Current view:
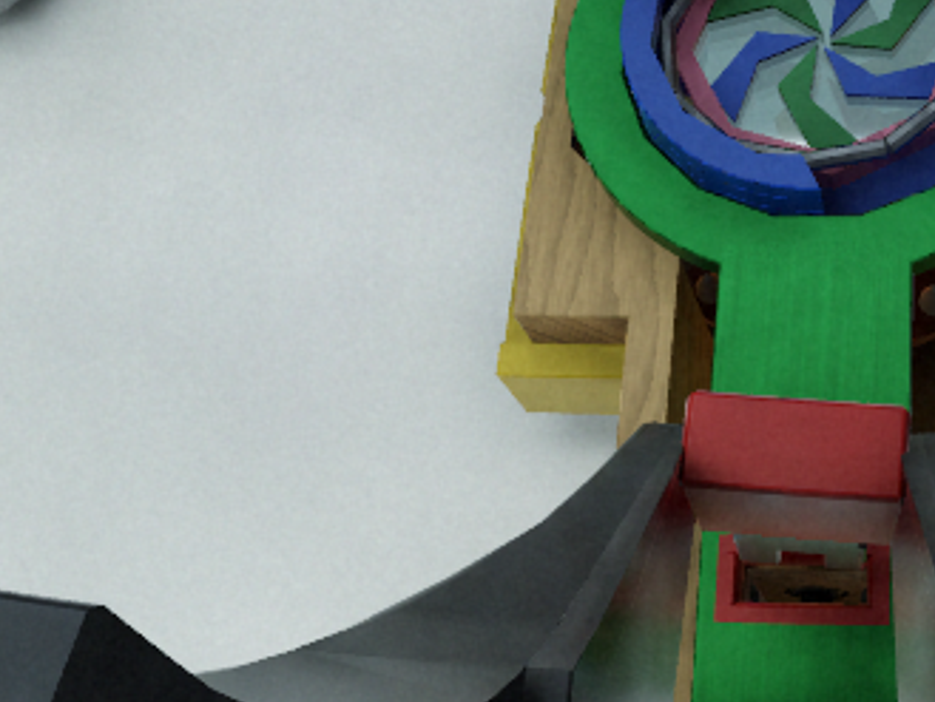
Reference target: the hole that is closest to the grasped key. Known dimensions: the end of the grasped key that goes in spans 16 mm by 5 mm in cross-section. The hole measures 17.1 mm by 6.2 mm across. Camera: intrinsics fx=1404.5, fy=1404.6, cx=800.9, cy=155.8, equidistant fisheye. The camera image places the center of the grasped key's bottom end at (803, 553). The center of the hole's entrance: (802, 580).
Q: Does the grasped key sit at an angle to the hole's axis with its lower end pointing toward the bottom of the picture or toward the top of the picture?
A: Up
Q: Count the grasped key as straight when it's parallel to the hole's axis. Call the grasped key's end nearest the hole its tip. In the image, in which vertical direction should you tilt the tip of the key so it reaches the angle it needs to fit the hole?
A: Down
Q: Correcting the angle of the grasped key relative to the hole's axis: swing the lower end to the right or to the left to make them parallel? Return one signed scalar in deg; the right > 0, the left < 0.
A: +4.4
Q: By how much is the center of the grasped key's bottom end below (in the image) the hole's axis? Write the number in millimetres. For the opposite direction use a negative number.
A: -3.1
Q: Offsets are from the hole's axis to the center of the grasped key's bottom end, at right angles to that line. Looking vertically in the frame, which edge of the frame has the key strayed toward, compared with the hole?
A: The top edge
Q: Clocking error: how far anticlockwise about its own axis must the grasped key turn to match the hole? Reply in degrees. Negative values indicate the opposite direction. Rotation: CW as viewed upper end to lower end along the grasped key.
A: +2.7
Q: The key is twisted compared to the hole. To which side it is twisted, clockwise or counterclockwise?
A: Clockwise
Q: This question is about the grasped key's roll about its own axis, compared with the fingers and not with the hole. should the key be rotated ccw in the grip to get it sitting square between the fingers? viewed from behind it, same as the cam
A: yes
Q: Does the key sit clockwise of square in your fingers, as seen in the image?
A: Yes
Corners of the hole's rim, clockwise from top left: (738, 555), (869, 557), (868, 605), (735, 602)
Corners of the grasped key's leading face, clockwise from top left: (750, 536), (859, 544), (857, 569), (748, 561)
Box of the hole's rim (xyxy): [735, 555, 869, 605]
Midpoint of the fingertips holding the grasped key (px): (798, 416)
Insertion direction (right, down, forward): [0.09, 0.49, 0.87]
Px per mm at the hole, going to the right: 7.6
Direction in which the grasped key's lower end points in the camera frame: [0.02, 0.47, 0.88]
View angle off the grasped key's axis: 11.6 deg
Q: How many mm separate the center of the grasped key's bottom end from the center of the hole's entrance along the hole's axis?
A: Hard to tell from nearly end-on: roughly 0 to 7 mm. A side view would help.
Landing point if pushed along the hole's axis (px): (805, 557)
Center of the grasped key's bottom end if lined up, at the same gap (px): (800, 576)
